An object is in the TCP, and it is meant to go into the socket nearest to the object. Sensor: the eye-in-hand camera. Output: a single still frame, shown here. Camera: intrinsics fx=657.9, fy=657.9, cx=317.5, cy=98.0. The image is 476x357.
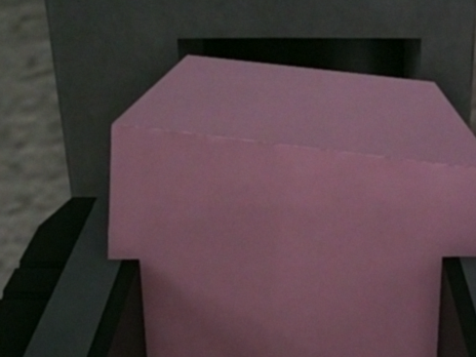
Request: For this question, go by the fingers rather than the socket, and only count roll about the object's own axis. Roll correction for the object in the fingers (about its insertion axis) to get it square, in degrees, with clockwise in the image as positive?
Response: -6°

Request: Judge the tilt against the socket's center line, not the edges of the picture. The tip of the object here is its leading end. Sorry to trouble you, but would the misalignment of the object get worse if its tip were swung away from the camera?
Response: Yes

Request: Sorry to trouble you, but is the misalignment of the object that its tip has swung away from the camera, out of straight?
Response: Yes

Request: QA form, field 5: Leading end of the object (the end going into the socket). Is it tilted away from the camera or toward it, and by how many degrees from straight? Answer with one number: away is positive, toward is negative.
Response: 2°

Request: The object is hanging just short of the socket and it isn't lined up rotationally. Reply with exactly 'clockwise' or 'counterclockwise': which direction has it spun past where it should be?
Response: clockwise

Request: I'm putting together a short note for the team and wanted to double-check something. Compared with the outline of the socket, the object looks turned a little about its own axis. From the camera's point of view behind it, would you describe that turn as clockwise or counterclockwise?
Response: Clockwise

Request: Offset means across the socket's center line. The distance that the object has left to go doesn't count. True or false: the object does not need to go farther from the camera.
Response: True

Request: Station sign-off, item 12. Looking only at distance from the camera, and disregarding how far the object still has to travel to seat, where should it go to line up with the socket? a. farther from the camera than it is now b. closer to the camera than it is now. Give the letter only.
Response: b
